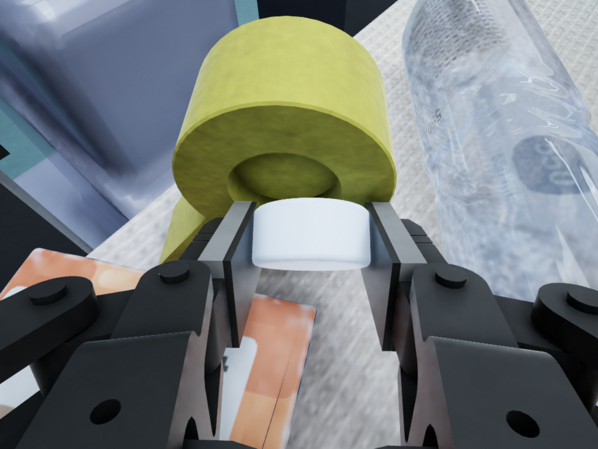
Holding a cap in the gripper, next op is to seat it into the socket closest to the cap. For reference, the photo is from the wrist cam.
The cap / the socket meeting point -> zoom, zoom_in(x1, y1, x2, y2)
zoom_in(130, 60, 450, 380)
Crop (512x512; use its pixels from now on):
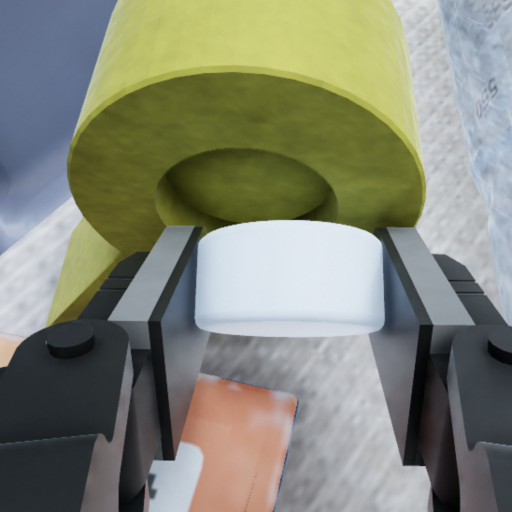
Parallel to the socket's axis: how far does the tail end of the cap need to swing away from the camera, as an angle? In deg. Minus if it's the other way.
-19.1
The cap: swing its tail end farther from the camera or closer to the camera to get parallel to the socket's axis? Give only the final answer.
closer
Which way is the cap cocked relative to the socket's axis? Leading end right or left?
left
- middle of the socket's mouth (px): [246, 211]
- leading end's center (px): [289, 243]
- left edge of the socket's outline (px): [155, 206]
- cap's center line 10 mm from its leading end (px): [289, 300]
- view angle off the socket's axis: 53.6°
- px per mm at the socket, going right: 5.5
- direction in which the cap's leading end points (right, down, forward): [0.01, -0.98, 0.21]
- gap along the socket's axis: 6 mm
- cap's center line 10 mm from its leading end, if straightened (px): [287, 294]
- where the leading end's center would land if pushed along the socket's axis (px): [290, 214]
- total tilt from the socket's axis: 19.3°
